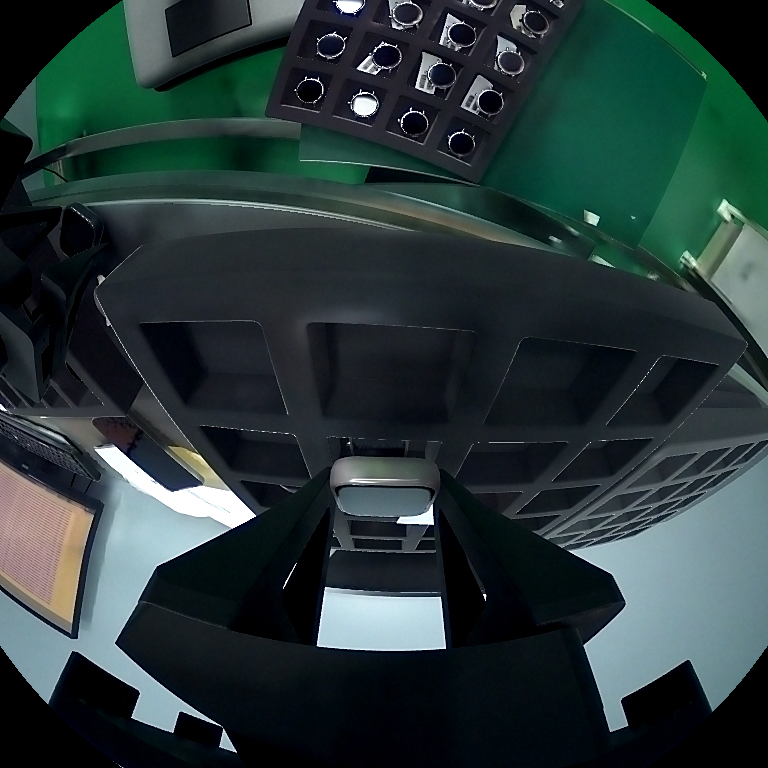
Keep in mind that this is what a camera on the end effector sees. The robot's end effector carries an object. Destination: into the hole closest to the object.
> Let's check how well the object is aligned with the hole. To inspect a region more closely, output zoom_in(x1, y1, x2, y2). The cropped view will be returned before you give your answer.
zoom_in(270, 280, 560, 570)
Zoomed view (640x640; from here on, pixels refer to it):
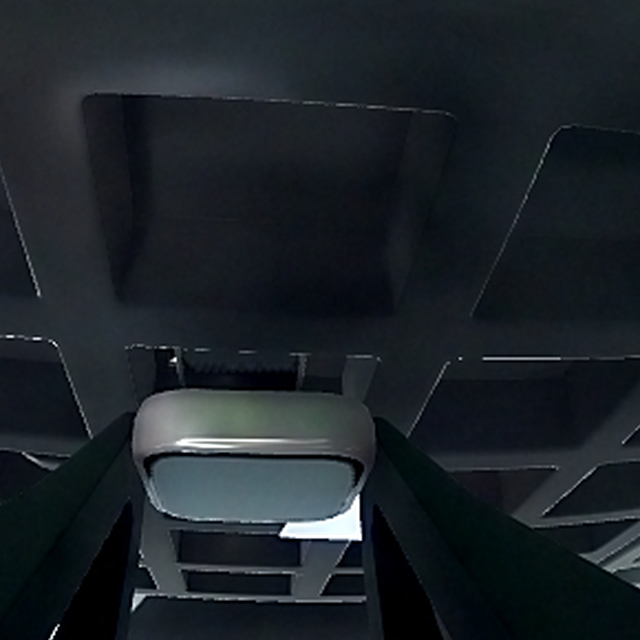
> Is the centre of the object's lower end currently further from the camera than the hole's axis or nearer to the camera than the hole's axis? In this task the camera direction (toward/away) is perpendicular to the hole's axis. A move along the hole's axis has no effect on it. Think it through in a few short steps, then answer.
Leading end at (253, 431), hole at (262, 227)
Gap along the axis ≈ 33.4 mm
Pushed straight in, it lands at (258, 276)
Its miss has a component of 49.0 px further from the camera
Scale that way ≈ 3.32 px/mm
Offset = 49.0 / 3.32 = 14.8 mm
=> Further
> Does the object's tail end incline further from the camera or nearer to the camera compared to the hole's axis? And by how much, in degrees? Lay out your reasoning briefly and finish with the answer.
If it were straight, the object would be seen about 66° from end-on
It's seen about 69° from end-on
Its tail end leans 69 - 66 = 3° further from the camera, so its leading end points nearer to the camera
=> 3 degrees further
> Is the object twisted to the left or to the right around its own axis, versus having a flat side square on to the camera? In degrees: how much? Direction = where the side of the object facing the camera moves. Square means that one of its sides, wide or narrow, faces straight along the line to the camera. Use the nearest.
0 degrees
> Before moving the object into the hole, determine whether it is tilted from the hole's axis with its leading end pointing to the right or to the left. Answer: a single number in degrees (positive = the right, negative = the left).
-1
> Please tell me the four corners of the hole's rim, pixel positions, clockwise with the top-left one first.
(75, 93), (466, 114), (395, 322), (114, 309)
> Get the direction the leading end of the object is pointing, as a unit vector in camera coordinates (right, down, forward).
[0.02, -0.79, 0.61]
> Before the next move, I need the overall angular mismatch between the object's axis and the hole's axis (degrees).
4
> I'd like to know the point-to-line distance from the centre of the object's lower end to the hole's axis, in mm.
14.8
